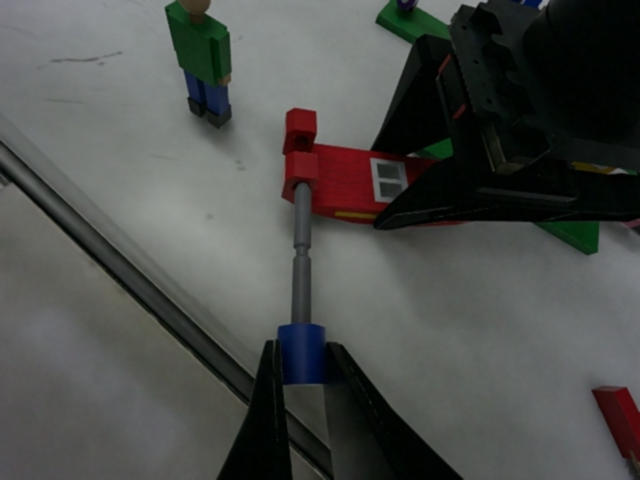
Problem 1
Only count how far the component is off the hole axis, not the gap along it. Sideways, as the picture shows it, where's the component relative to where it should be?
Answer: Too far right
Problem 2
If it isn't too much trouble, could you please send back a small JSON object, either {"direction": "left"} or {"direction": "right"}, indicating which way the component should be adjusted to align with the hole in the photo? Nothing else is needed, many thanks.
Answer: {"direction": "left"}
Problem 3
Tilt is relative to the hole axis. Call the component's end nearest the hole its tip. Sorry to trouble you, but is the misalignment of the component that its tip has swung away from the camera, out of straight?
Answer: Yes
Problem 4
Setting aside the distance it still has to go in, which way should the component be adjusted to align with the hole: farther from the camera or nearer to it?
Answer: Farther
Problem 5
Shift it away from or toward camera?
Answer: Away
